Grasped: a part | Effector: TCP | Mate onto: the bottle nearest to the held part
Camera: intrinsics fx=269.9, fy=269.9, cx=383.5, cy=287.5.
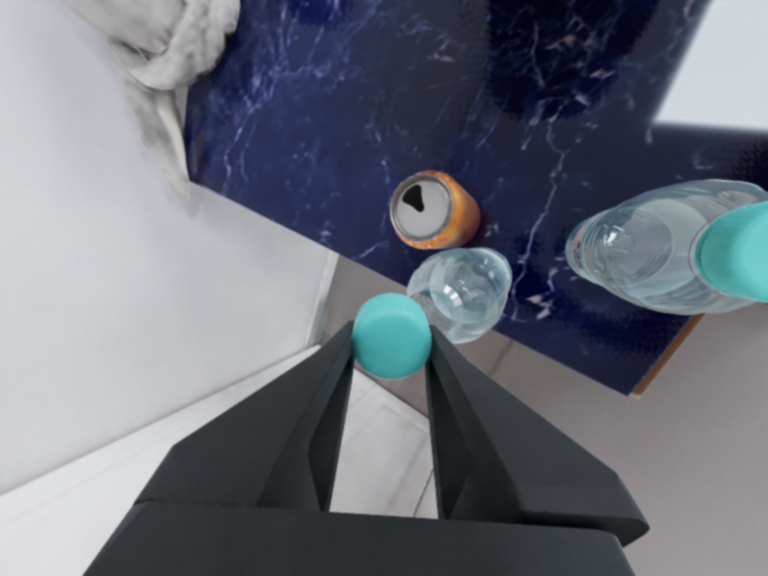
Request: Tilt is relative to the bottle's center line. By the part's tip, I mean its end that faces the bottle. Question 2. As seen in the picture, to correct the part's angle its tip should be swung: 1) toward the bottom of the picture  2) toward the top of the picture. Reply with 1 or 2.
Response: 1
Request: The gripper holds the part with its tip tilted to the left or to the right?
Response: The tip is tilted to the left.
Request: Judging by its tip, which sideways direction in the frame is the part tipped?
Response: Left
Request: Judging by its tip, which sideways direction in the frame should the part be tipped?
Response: Right
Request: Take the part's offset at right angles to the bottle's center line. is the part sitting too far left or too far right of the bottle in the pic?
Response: too far left
